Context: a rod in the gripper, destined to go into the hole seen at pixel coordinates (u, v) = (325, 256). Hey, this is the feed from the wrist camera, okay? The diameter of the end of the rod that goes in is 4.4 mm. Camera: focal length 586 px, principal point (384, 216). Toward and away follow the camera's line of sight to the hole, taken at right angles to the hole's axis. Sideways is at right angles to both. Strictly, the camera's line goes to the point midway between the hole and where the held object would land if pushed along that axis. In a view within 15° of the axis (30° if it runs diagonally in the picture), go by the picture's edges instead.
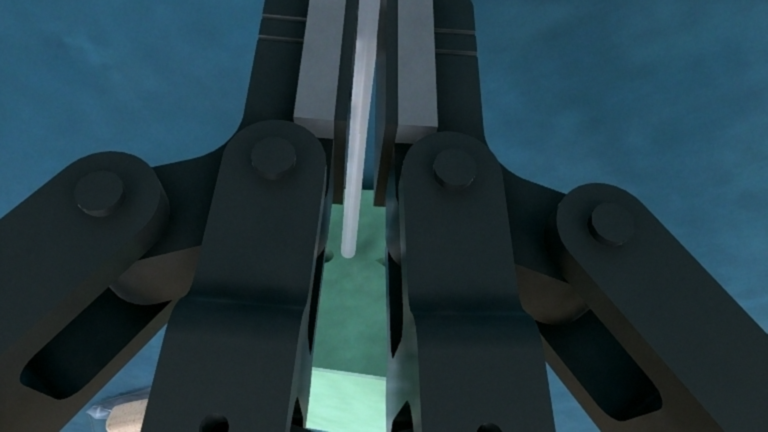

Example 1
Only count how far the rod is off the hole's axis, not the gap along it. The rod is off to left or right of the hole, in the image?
Right

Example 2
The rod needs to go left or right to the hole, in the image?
Left

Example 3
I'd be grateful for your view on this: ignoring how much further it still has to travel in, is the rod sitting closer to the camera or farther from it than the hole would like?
closer

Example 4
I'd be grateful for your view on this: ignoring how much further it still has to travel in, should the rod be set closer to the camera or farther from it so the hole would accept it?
farther

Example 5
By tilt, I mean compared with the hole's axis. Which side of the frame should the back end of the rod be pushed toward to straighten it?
Left

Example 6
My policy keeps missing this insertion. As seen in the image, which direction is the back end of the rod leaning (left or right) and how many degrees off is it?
Right, 11.4 degrees

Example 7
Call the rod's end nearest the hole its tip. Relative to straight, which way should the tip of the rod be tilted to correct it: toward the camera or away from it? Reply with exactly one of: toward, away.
toward

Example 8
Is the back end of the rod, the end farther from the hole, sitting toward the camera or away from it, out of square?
Toward the camera
